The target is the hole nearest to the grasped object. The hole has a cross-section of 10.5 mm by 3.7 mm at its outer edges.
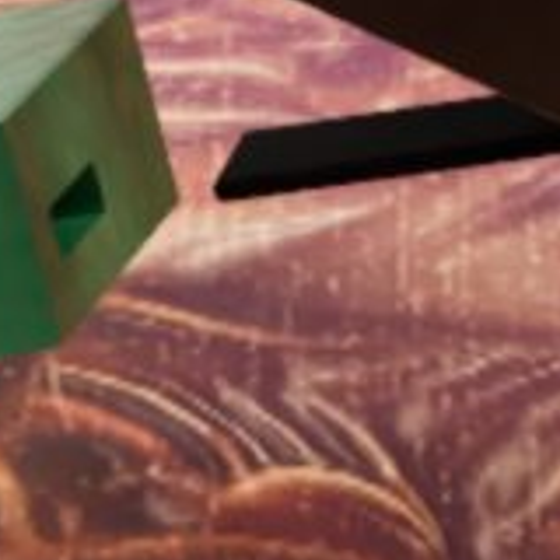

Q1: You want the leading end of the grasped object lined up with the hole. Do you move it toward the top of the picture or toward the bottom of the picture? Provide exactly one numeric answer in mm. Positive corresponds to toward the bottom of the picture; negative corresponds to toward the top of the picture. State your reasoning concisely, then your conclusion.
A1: Leading end at (229, 167), hole at (77, 210)
Gap along the axis ≈ 10.2 mm
Pushed straight in, it lands at (86, 190)
Its miss has a component of 18.4 px toward the top of the picture
Scale that way ≈ 15.04 px/mm
Offset = 18.4 / 15.04 = 1.2 mm
Final answer: +1.2

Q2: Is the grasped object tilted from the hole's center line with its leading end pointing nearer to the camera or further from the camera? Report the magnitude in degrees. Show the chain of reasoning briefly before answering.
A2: If it were straight, the grasped object would be seen about 72° from end-on
It's seen about 70° from end-on
Its tail end leans 72 - 70 = 2° nearer to the camera, so its leading end points further from the camera
Final answer: 2° further

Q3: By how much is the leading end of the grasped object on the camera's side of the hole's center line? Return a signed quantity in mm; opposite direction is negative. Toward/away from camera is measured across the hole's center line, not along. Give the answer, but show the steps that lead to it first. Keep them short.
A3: Leading end at (229, 167), hole at (77, 210)
Gap along the axis ≈ 10.2 mm
Pushed straight in, it lands at (86, 190)
Its miss has a component of 11.9 px further from the camera
Scale that way ≈ 5.13 px/mm
Offset = 11.9 / 5.13 = 2.3 mm
Final answer: -2.3

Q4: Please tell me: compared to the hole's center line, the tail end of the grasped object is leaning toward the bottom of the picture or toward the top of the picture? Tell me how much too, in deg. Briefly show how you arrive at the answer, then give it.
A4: Leading end at (229, 167)
10 mm back along its center line: (371, 147)
If it were straight, that would be at (371, 144)
The difference has a component of 1.9 px toward the bottom of the picture
At about 15.2 px/mm, that's 1.9 / 15.2 = 0.1 mm
Its tail end leans asin(0.1 / 10) = 1° that way, so its leading end points toward the top of the picture
Final answer: 1° down

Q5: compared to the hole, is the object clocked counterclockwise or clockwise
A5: counterclockwise

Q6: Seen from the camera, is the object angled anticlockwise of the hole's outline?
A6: Yes
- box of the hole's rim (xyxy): [47, 159, 106, 262]
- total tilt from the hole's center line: 2°
